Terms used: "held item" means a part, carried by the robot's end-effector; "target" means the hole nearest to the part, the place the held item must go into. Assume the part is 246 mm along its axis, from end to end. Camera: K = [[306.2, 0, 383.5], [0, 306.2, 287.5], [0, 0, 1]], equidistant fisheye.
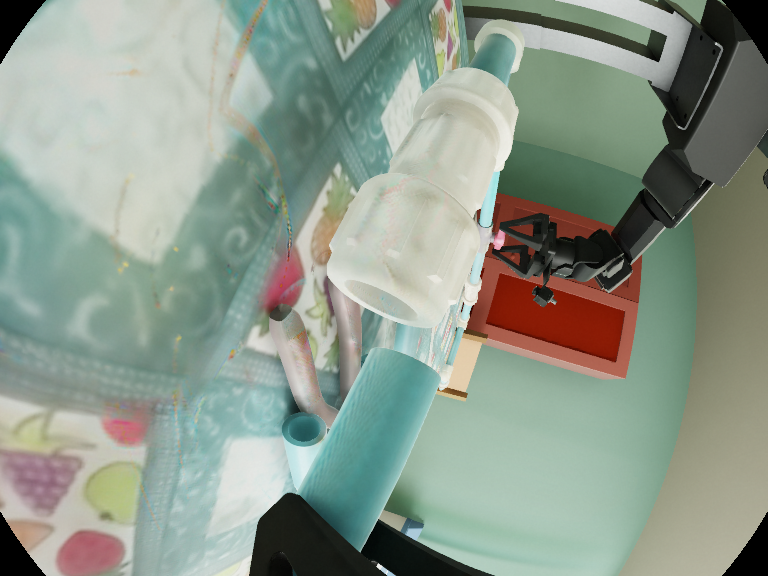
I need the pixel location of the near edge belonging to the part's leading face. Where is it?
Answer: (415, 353)

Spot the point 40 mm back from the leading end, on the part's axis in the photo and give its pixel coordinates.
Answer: (341, 496)

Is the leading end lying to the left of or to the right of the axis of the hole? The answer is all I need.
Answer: right

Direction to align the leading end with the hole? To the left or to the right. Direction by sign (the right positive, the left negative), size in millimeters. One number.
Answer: -13.6

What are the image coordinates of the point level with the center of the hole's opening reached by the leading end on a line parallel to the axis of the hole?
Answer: (423, 324)

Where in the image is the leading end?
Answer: (407, 362)

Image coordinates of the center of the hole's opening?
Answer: (380, 302)

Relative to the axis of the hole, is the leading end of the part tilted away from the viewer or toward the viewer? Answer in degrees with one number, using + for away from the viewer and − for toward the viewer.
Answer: +10

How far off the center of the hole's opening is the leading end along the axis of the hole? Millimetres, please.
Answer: 11.7 mm

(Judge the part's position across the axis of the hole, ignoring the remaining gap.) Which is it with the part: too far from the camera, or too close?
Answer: Too far from the camera, 2.8 mm.

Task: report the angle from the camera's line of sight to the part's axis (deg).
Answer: 74°
